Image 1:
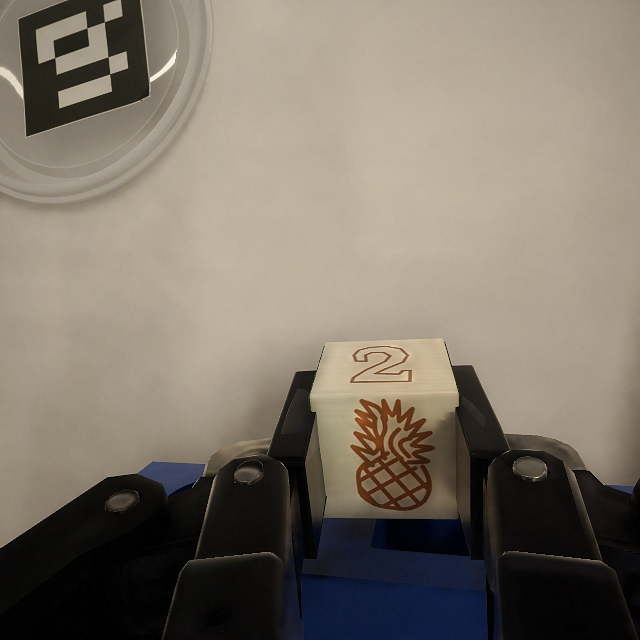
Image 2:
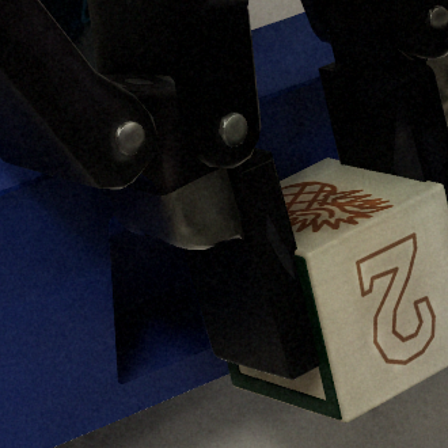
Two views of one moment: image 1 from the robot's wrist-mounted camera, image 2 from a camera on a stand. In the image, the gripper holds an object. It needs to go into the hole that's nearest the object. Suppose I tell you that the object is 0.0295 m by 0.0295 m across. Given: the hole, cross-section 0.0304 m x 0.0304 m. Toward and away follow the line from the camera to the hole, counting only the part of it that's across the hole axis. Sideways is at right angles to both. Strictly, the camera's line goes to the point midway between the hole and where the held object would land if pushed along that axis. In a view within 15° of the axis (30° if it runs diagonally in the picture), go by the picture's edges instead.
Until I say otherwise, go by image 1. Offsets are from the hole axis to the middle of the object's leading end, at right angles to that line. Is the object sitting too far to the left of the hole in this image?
Yes

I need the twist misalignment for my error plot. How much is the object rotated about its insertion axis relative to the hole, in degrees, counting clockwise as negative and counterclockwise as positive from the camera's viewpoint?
5°

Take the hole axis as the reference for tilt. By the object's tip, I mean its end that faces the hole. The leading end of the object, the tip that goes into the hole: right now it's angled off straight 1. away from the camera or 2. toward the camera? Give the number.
1

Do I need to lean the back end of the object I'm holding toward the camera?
No.

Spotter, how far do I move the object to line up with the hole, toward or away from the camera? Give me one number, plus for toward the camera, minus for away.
+1 mm

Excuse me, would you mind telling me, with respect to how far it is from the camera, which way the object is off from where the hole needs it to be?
Too far from the camera
